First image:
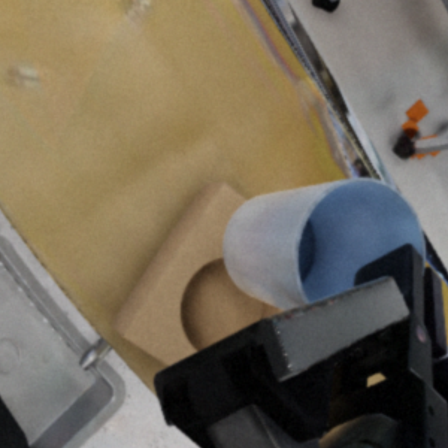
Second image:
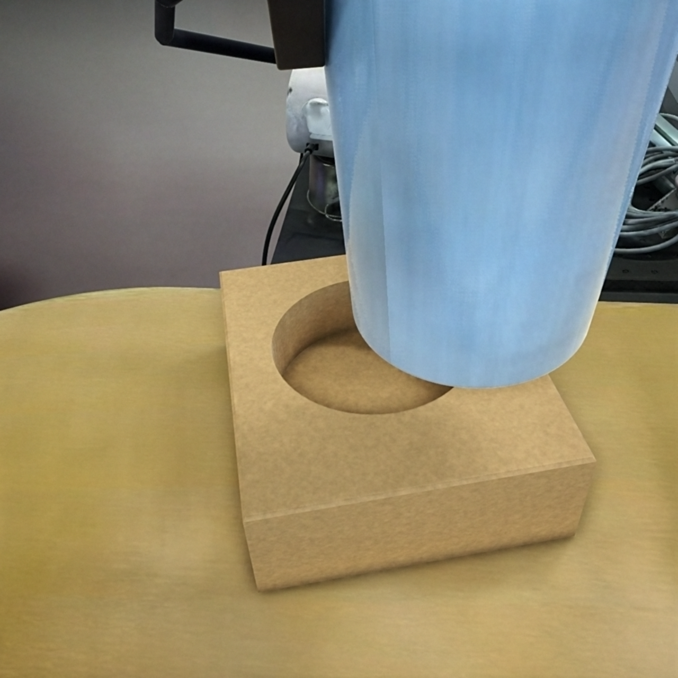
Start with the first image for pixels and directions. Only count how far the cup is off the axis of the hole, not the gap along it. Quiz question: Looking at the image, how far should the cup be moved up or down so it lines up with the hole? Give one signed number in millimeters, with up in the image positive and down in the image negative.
-29.3 mm
